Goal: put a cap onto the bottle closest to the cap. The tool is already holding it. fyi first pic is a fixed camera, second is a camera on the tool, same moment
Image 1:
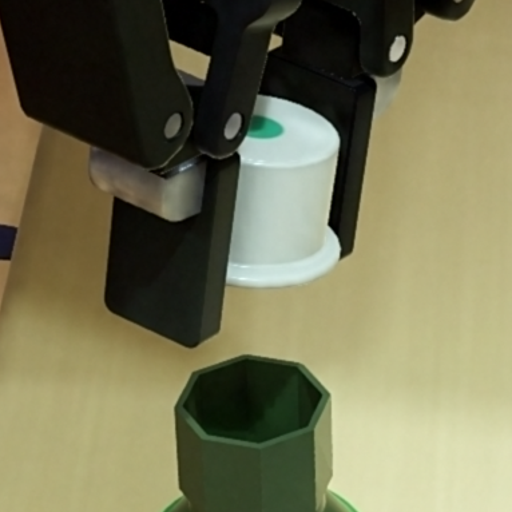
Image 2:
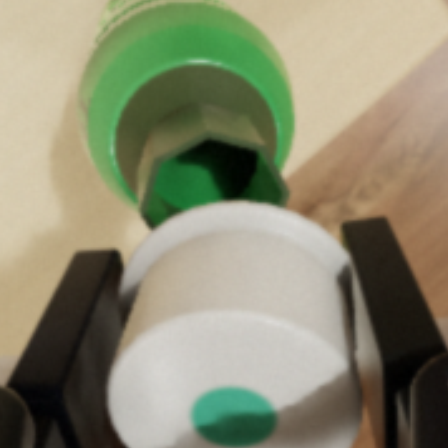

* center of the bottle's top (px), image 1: [252, 400]
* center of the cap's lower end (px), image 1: [239, 244]
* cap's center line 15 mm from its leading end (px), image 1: [250, 169]
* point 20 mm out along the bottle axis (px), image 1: [249, 313]
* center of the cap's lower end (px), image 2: [242, 311]
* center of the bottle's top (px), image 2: [215, 203]
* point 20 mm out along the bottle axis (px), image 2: [231, 252]
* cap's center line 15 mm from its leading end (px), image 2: [236, 374]
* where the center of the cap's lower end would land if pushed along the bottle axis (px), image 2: [212, 214]
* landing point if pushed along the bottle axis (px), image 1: [245, 393]
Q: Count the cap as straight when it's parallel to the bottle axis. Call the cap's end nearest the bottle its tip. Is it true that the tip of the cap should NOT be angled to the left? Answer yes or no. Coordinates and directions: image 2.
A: no
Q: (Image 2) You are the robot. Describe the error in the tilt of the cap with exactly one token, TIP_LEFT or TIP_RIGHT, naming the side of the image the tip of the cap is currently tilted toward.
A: TIP_RIGHT
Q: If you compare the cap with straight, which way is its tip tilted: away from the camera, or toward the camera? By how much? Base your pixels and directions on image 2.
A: Away from the camera, 4 degrees
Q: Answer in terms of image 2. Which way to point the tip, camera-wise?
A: Toward the camera.
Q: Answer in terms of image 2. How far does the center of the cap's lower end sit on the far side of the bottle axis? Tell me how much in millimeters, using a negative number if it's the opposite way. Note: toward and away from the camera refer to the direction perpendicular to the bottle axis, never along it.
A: 2.1
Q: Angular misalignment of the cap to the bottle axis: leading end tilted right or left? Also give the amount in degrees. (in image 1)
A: left, 9 deg
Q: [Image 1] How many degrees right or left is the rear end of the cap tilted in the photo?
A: 9° right.
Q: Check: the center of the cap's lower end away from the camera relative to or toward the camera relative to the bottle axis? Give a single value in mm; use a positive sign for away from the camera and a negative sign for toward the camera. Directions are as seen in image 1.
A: 2.1
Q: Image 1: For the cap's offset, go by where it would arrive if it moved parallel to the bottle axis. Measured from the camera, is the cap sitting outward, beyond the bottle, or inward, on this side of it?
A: Outward
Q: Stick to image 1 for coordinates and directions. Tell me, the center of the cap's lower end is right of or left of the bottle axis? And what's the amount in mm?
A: left, 1.2 mm
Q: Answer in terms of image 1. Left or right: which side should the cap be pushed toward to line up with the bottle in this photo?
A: right
